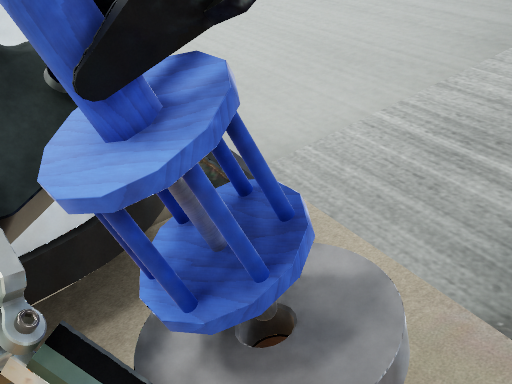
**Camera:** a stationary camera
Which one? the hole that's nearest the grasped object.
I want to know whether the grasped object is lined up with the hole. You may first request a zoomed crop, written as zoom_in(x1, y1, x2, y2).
zoom_in(210, 234, 360, 384)
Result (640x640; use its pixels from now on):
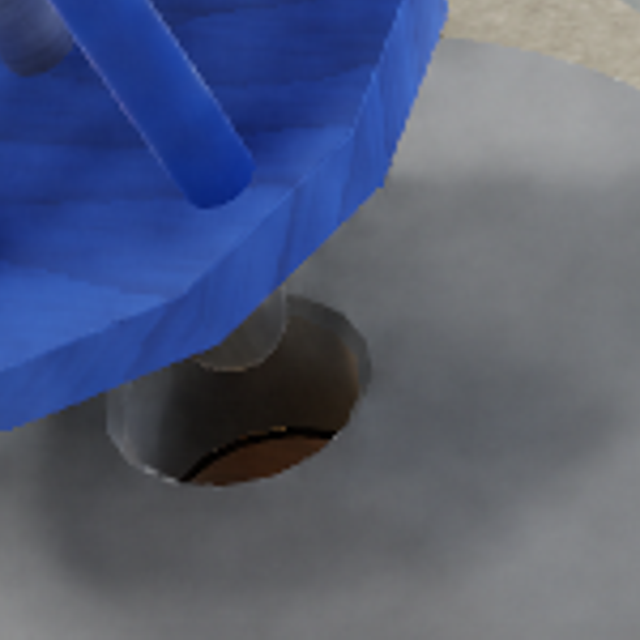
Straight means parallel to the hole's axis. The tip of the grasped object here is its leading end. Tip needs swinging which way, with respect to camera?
Toward the camera.
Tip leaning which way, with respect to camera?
Away from the camera.
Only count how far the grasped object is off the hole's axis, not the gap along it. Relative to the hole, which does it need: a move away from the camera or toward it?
toward
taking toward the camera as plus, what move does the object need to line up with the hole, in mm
+0.8 mm
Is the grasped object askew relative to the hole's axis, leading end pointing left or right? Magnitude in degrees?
14° right
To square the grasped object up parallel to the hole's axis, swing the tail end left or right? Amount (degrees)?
14° right
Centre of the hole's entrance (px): (237, 388)
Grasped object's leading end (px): (252, 345)
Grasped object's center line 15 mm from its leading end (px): (158, 212)
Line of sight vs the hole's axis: 49°
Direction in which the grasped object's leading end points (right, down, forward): [0.42, 0.69, 0.59]
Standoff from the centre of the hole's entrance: 2.5 mm
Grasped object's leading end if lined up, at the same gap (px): (229, 360)
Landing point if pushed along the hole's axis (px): (260, 373)
